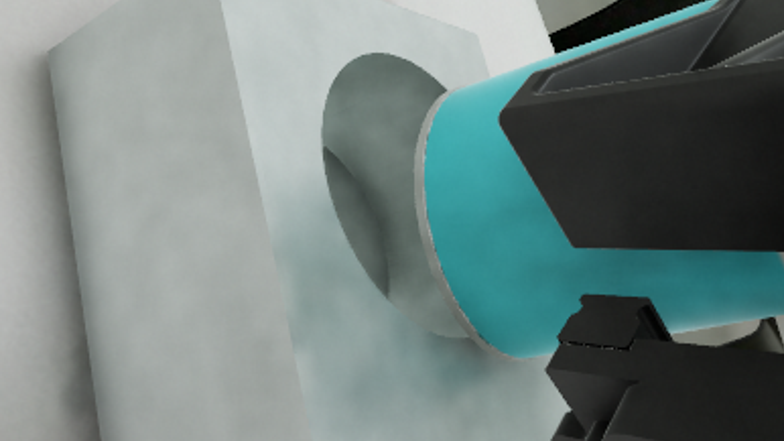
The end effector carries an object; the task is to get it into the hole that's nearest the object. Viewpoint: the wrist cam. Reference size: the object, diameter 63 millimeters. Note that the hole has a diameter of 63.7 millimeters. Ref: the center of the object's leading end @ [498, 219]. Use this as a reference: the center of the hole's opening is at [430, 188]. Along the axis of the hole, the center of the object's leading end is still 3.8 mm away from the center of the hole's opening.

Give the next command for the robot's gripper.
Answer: Tilt the object's rear end 6° toward the top of the picture, pivoting on its leading end. Move the object 12.0 mm toward the top of the picture and 15.9 mm nearer to the camera. Then push it straight in.
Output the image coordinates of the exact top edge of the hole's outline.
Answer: [374, 52]
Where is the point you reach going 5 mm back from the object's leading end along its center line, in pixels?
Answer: [516, 214]
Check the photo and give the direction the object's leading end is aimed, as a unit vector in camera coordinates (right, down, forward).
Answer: [-0.85, 0.28, 0.45]
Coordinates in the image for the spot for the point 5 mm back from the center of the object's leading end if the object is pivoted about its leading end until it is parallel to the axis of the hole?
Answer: [516, 212]
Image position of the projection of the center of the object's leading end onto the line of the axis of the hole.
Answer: [443, 182]
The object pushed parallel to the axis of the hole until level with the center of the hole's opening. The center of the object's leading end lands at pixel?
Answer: [484, 224]
